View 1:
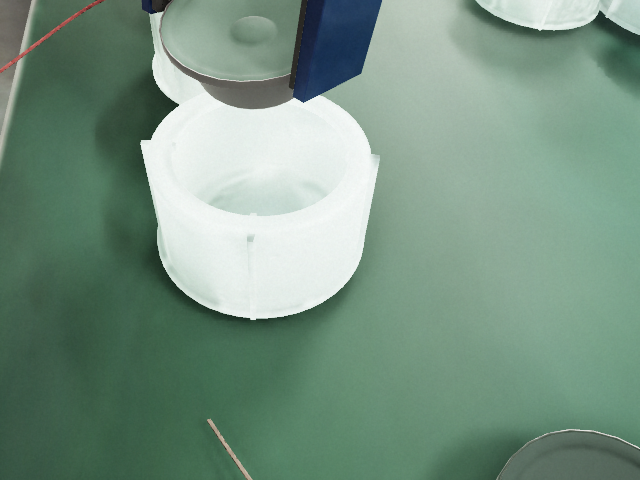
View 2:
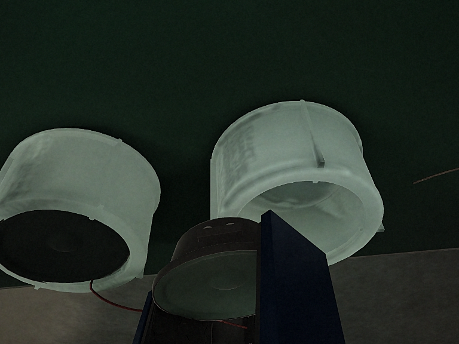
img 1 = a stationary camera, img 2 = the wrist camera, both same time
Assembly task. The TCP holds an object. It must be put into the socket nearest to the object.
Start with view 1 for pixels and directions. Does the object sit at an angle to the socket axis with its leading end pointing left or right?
Right
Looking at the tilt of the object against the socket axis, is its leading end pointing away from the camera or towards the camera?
Away
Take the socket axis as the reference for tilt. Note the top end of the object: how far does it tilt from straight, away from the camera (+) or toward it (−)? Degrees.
-5°
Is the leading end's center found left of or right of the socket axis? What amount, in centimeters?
Left, 0.07 cm
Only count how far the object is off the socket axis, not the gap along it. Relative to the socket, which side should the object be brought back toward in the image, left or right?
Right
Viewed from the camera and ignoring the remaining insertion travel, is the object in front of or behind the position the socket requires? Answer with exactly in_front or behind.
behind
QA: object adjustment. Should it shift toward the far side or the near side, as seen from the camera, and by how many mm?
Near side, 28.9 mm
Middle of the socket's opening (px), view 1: (261, 148)
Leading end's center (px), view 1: (257, 74)
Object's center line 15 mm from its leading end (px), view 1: (252, 33)
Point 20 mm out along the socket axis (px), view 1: (260, 90)
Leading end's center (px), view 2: (223, 240)
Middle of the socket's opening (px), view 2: (299, 228)
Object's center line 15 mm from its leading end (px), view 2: (228, 277)
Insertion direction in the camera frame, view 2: [-0.04, -0.68, 0.73]
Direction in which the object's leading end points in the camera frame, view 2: [-0.12, -0.73, 0.67]
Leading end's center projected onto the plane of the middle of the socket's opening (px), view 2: (223, 231)
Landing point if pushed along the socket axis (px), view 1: (257, 85)
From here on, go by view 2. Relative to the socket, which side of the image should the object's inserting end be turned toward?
Right
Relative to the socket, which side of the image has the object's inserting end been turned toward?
Left
